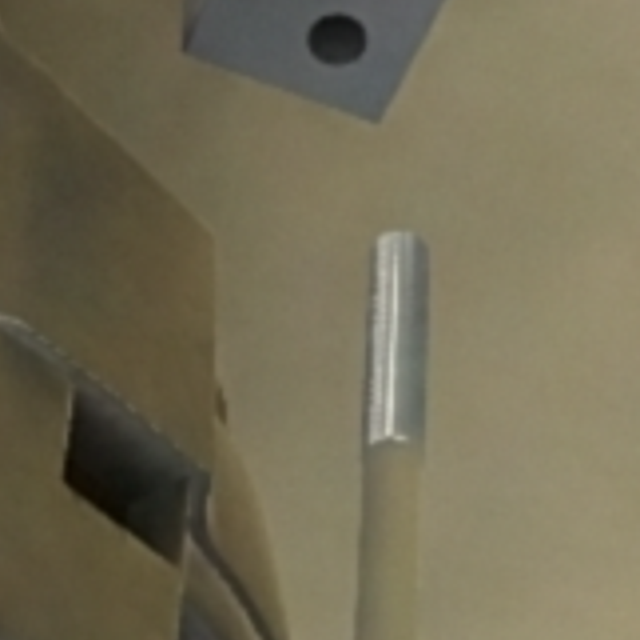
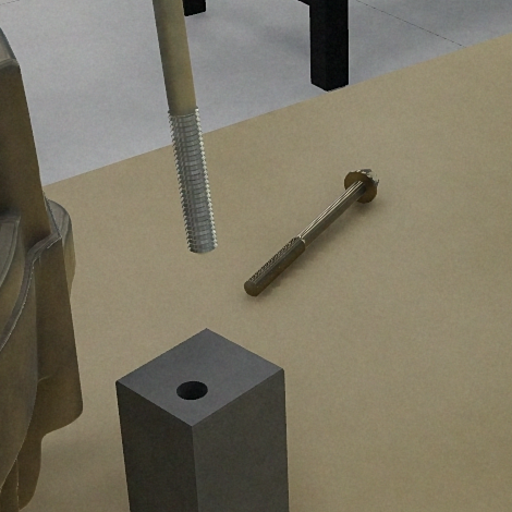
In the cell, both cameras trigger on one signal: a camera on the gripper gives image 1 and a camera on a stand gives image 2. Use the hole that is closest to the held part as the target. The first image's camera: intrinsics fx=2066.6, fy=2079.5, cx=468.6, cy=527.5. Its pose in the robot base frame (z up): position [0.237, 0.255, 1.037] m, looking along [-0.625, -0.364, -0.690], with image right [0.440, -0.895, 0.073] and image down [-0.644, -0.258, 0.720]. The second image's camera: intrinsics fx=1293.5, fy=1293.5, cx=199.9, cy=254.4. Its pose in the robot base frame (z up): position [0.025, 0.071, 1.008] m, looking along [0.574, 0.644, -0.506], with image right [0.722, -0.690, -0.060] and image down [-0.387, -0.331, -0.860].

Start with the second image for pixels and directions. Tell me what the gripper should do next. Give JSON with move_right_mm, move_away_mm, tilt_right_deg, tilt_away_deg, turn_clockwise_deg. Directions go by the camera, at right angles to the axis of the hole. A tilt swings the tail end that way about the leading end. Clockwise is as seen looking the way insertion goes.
{"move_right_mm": -3.6, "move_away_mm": 2.4, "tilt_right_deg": 4, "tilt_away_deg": -2, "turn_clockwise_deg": 0}
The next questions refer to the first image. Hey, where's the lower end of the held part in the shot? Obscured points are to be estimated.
(400, 249)
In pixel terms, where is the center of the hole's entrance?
(337, 40)
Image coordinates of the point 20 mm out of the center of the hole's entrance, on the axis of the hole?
(344, 174)
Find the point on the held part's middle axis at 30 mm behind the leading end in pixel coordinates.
(390, 516)
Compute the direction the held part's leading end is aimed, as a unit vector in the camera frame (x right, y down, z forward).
[0.00, -0.72, 0.69]
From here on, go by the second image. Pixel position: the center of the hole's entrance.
(192, 390)
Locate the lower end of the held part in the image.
(203, 249)
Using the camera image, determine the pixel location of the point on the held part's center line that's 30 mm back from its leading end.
(177, 73)
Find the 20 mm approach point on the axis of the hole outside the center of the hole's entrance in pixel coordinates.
(184, 292)
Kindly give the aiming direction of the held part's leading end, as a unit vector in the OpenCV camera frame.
[0.13, 0.87, 0.48]
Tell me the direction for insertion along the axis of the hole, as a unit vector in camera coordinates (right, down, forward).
[0.06, 0.86, 0.51]
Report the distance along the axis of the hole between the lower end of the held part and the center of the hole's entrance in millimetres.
29.3 mm
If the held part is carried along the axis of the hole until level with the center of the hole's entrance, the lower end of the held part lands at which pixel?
(213, 397)
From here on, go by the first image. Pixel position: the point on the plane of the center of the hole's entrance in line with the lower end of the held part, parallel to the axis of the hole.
(384, 46)
